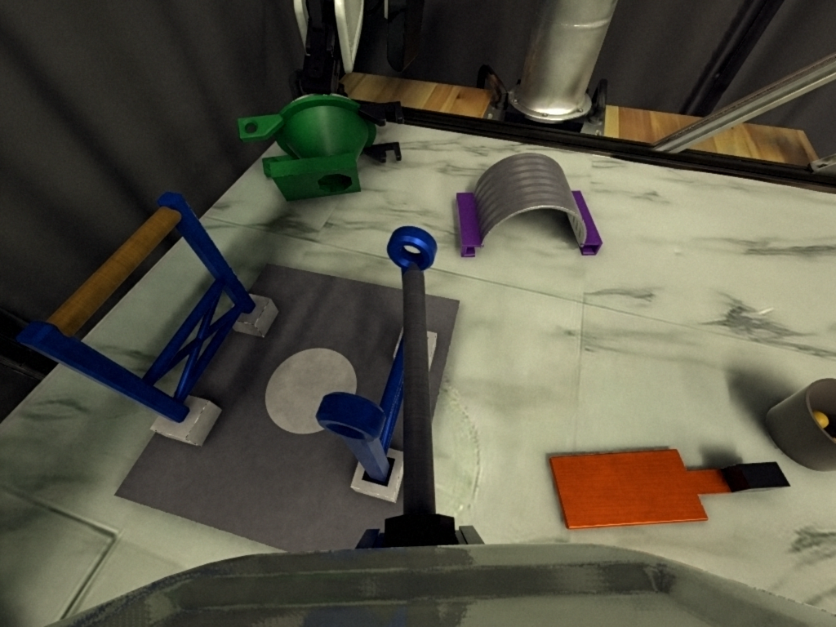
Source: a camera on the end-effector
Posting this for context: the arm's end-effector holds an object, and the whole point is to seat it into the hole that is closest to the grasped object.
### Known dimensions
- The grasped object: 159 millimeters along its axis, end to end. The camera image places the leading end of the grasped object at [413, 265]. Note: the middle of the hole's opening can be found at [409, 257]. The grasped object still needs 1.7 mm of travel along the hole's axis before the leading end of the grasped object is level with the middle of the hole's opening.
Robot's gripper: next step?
Tilt the object's tail end 15 degrees left and 6 degrees farther from the camera, pivoting on its leading end. Shift the object 4 mm left and 3 mm closer to the camera. Then slide it straight in.
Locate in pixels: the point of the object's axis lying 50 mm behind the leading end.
[415, 340]
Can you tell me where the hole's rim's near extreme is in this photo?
[412, 247]
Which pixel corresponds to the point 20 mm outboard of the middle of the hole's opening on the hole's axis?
[399, 283]
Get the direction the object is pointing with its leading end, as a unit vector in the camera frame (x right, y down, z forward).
[-0.03, -0.81, 0.58]
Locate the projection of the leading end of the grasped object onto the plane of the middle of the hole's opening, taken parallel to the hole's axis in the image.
[414, 262]
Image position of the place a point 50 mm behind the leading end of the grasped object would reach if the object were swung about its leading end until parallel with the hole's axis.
[387, 338]
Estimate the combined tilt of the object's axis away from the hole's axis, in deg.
16 degrees
